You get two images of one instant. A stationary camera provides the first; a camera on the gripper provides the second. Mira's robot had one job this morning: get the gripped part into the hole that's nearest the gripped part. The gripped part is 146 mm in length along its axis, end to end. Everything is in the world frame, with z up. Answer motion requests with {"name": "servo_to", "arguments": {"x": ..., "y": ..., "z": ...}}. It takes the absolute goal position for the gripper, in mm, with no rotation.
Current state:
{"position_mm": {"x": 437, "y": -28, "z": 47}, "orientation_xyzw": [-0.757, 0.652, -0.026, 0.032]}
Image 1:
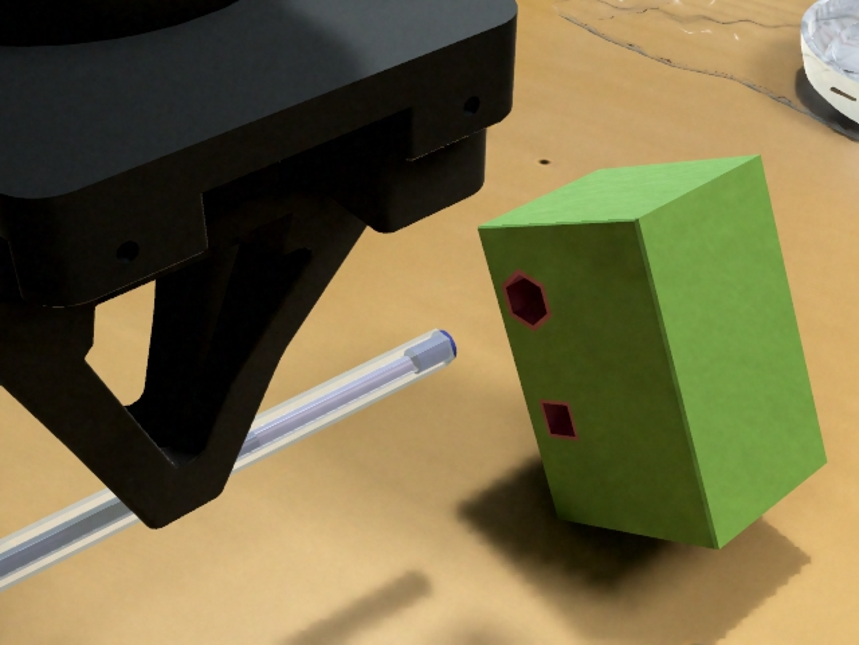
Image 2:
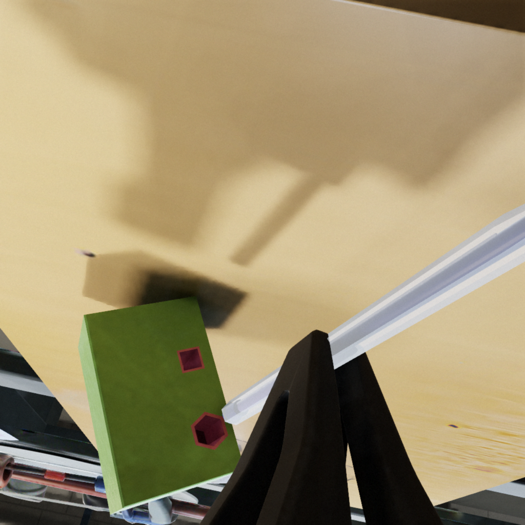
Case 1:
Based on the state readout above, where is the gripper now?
{"x": 437, "y": -28, "z": 47}

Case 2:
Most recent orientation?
[-0.757, 0.652, -0.026, 0.032]

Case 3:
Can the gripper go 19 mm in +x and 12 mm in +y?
{"name": "servo_to", "arguments": {"x": 456, "y": -16, "z": 47}}
